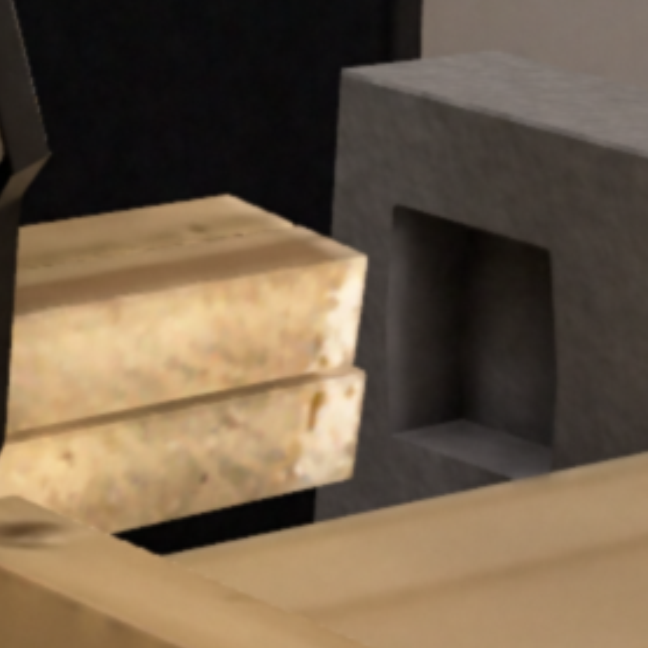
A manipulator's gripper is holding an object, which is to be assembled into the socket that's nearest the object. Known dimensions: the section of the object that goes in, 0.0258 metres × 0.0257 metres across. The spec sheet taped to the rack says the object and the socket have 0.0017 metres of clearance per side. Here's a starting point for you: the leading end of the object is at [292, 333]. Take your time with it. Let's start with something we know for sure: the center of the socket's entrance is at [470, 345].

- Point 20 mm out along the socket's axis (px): [351, 369]
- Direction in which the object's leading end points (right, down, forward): [0.65, -0.15, 0.74]
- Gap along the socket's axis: 32 mm
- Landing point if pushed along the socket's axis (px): [491, 295]

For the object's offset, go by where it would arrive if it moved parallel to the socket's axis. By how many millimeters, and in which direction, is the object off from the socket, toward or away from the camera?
5 mm toward the camera

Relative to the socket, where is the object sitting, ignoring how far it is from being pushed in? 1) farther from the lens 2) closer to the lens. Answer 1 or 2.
2

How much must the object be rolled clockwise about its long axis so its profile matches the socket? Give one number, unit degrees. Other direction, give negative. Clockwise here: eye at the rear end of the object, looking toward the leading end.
-5

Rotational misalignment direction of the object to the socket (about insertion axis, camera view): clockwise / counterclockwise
clockwise

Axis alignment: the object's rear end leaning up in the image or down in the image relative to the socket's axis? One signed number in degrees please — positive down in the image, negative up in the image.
0

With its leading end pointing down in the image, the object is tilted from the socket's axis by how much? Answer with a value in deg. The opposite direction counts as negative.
0
